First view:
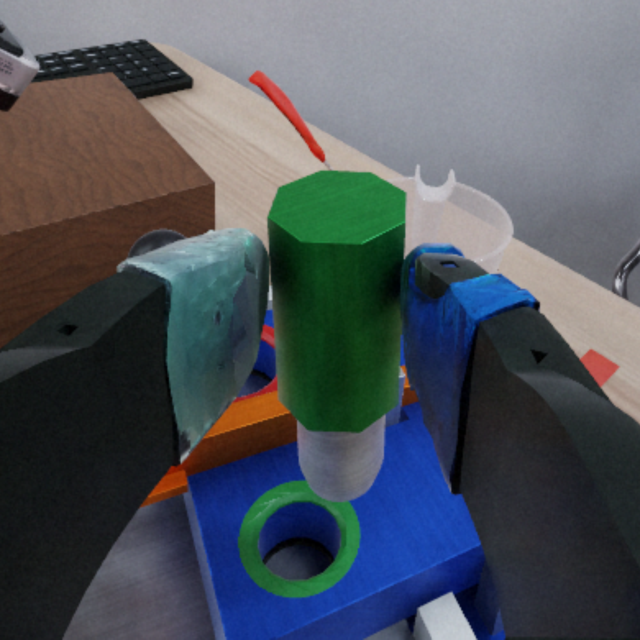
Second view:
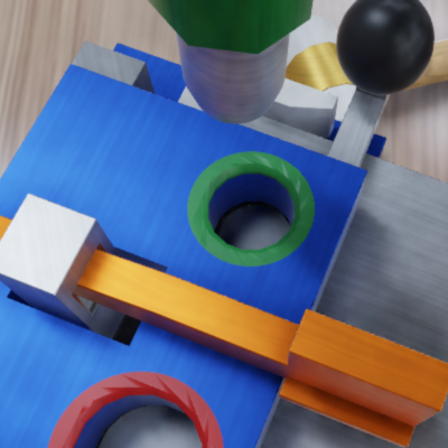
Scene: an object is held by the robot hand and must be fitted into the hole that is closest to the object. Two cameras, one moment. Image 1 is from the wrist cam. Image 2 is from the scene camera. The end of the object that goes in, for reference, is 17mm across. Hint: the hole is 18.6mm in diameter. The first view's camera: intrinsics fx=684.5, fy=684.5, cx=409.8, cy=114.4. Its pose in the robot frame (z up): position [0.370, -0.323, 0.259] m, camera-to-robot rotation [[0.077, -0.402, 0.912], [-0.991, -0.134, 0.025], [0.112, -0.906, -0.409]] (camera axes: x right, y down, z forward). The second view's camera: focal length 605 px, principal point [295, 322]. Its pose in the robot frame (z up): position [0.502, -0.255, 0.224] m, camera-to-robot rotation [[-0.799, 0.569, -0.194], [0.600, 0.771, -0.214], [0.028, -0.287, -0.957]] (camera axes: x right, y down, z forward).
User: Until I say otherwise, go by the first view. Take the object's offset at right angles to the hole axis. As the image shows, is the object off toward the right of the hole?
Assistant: Yes
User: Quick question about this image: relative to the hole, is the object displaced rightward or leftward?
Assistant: It's displaced rightward.
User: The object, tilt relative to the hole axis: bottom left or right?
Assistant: Right
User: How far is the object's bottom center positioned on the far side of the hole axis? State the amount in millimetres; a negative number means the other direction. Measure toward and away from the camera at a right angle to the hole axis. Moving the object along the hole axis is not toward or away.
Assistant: -4.7
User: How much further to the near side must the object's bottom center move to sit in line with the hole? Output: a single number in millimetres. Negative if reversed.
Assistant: -4.7
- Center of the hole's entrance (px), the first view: [300, 534]
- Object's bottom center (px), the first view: [341, 470]
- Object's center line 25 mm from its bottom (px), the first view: [340, 378]
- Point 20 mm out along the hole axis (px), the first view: [304, 472]
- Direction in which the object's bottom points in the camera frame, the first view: [-0.04, 0.91, 0.42]
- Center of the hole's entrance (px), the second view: [251, 207]
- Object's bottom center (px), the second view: [234, 87]
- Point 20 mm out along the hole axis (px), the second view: [246, 155]
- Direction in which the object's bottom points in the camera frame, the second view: [-0.08, 0.24, 0.97]
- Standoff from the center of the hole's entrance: 27.3 mm
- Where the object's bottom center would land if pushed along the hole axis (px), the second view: [243, 170]
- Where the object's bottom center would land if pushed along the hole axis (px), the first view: [332, 556]
